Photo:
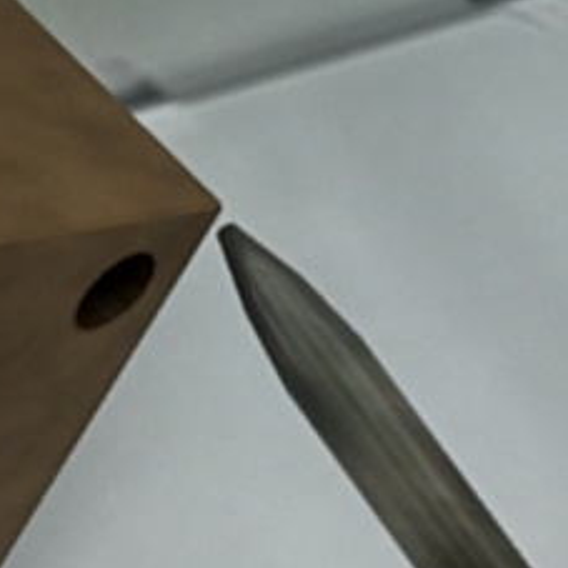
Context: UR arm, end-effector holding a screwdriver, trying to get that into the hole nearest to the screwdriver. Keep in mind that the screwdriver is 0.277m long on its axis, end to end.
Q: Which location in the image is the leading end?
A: (224, 227)
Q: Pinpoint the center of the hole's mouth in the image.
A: (115, 291)
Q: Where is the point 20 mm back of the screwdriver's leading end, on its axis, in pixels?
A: (386, 457)
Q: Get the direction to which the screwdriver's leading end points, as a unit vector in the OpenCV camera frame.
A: [-0.57, -0.79, 0.23]
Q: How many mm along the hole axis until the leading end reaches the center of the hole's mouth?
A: 2.0 mm
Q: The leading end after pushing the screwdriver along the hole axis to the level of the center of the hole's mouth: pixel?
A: (204, 208)
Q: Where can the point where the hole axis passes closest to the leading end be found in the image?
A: (134, 310)
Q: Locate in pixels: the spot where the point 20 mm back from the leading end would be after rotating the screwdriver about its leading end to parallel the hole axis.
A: (420, 422)
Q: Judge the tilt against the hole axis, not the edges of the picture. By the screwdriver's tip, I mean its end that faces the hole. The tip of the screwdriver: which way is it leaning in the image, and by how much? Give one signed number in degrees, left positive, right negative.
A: -9°
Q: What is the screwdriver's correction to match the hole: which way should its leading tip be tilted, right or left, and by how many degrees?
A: Left, 9 degrees
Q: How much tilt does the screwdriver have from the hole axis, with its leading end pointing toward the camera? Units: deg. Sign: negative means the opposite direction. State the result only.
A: 4
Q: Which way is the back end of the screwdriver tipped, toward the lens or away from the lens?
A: Away from the lens
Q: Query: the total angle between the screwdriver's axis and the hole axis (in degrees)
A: 10°
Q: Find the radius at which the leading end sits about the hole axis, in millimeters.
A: 8.5 mm
